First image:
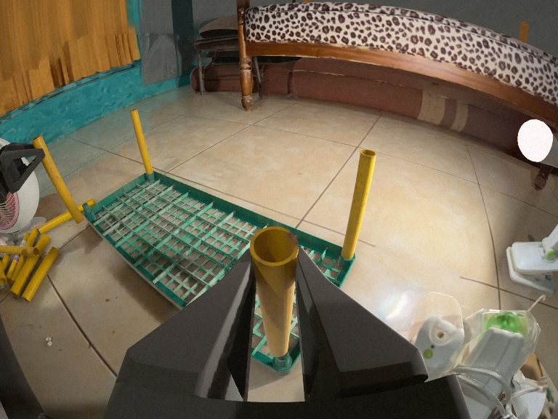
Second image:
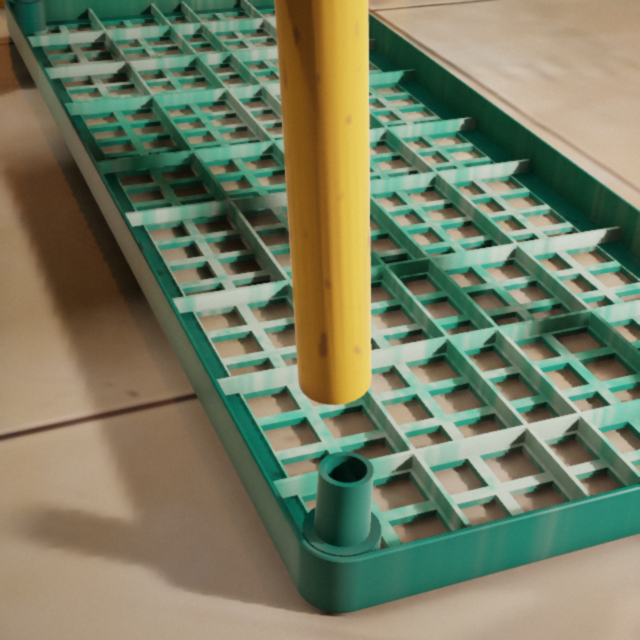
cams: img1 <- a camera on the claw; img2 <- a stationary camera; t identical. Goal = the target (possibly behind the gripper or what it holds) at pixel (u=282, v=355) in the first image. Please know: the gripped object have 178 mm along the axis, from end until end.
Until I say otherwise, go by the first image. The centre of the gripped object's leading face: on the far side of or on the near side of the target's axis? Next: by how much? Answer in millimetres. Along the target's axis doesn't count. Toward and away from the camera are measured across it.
Near side, 2.4 mm

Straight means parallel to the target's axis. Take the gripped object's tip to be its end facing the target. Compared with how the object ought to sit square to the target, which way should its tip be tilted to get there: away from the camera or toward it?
Toward it

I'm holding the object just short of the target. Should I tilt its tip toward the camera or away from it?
Toward the camera.

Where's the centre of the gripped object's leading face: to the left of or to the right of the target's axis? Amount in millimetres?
Left, 4.1 mm
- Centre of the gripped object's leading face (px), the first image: (278, 347)
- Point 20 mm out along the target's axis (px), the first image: (282, 349)
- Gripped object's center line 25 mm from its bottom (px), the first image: (277, 342)
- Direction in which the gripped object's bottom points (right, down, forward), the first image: [0.01, 0.69, 0.72]
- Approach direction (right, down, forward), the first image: [0.01, 0.79, 0.61]
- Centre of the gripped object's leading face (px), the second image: (334, 379)
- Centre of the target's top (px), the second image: (346, 468)
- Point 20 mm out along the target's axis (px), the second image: (350, 411)
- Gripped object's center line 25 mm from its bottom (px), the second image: (332, 306)
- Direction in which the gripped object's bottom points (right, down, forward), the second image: [0.03, 0.78, 0.63]
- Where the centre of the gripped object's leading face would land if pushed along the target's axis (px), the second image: (329, 467)
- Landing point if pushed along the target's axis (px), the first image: (278, 357)
